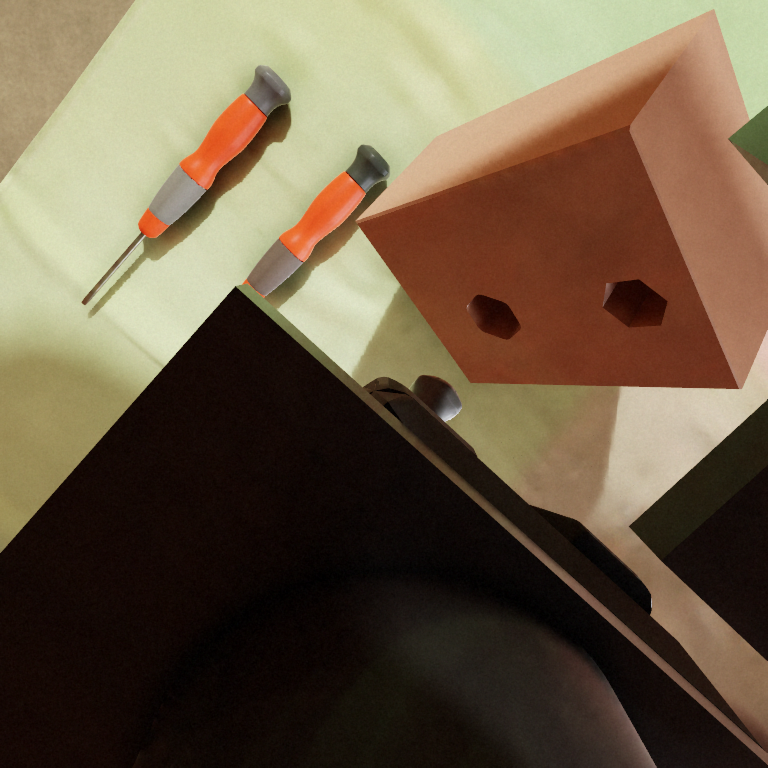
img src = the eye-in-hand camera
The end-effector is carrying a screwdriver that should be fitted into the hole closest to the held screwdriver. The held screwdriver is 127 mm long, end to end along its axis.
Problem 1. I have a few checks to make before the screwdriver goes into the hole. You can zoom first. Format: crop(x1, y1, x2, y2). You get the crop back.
crop(410, 270, 580, 440)
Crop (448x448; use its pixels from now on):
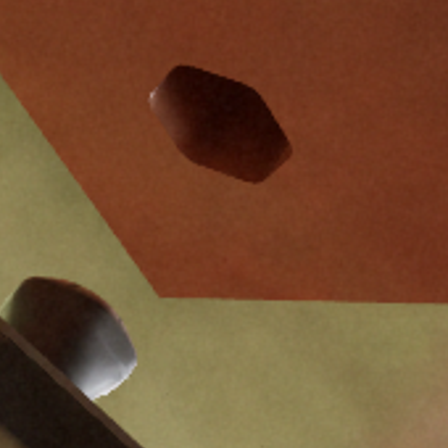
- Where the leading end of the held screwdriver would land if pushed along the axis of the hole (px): (202, 146)
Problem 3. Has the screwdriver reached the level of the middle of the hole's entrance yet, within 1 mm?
No
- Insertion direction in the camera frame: [0.56, -0.72, 0.41]
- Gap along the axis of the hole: 28 mm
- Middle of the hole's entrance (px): (219, 125)
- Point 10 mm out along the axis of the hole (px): (177, 183)
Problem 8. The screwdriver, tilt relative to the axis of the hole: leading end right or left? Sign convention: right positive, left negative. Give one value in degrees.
0
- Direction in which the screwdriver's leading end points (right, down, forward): [0.55, -0.72, 0.42]
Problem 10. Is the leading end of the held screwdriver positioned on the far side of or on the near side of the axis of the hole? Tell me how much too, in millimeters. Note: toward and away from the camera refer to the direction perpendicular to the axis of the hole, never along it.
Far side, 6 mm
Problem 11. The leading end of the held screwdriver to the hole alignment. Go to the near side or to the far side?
Near side
